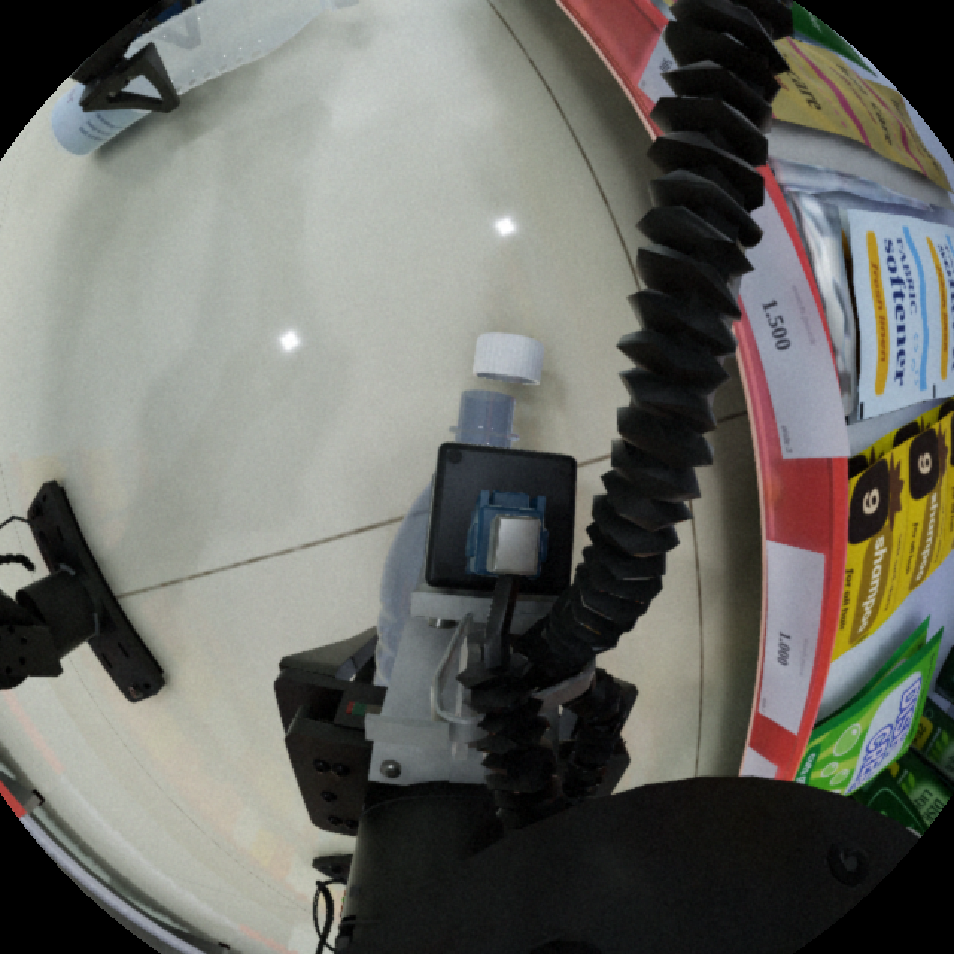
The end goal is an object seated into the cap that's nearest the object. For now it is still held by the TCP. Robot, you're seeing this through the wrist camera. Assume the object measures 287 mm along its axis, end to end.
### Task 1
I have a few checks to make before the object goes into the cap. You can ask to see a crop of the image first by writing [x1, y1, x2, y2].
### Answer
[400, 280, 580, 460]
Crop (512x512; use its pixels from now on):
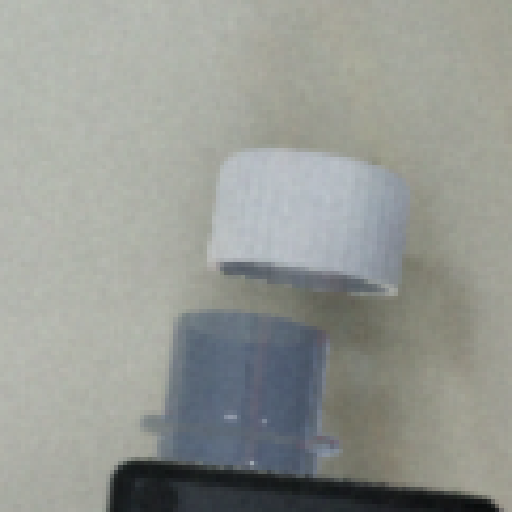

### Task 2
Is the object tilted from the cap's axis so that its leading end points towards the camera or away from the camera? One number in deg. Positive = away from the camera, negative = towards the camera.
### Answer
+9

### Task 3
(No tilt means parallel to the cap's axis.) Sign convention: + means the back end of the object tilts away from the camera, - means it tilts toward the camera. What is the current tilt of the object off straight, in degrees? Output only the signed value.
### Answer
-9

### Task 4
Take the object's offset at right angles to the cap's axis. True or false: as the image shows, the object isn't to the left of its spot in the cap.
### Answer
False

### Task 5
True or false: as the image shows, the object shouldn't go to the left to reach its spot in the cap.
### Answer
True

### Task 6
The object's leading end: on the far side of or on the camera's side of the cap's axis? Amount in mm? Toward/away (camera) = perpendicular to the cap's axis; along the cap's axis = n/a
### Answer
Can't tell exactly from this view: probably between 2 mm to the camera's side and 23 mm to the far side. I'd look again from closer, or from another side.

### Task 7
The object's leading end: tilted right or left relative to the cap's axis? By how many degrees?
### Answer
Left, 1 degree

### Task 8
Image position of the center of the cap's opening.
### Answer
(302, 278)

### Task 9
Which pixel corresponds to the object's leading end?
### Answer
(252, 329)

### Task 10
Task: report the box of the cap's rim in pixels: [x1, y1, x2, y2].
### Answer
[215, 262, 389, 293]

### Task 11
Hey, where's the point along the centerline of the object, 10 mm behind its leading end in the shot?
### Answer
(244, 390)

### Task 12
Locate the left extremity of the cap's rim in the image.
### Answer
(215, 266)

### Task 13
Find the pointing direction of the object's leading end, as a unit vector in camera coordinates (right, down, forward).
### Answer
[0.12, -0.99, 0.00]

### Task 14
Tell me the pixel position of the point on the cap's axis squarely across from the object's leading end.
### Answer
(294, 333)

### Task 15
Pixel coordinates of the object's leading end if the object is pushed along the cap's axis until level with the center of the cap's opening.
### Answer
(259, 276)
